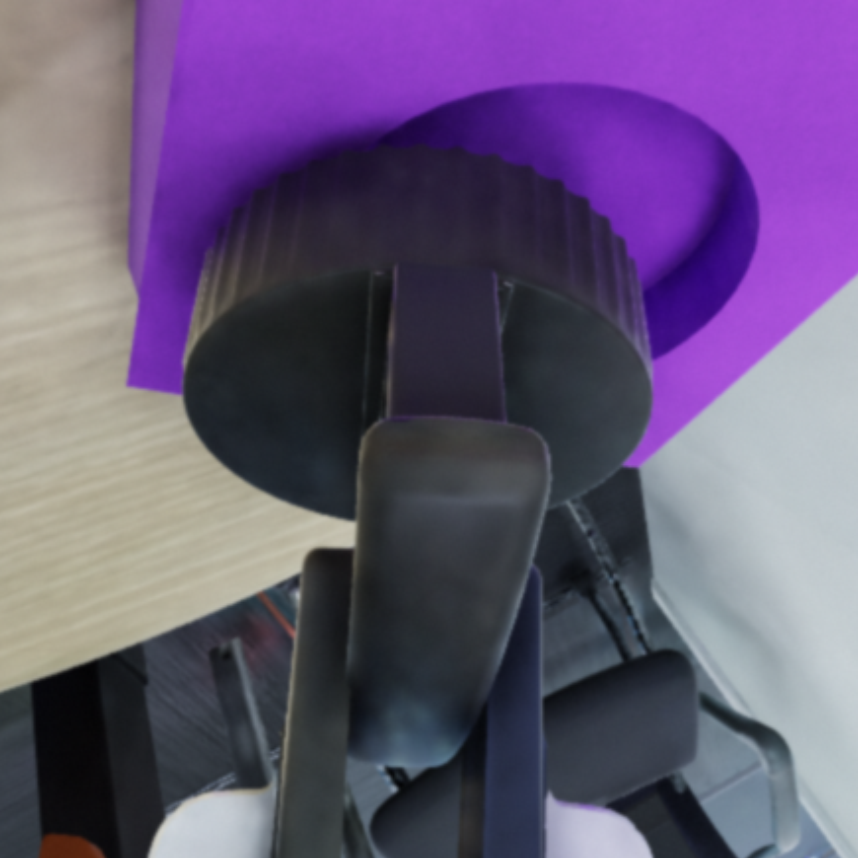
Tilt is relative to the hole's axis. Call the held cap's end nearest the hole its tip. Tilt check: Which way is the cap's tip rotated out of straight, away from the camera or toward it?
The tip is rotated 1.9° away from the camera.

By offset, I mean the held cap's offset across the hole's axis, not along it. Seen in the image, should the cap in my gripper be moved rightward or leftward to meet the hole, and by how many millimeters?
Rightward, 18 mm

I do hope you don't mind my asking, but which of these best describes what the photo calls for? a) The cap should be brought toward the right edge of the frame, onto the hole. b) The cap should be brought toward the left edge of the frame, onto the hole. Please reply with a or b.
a

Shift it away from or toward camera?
Toward

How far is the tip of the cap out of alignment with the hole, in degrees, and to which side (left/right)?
3.3 degrees, right
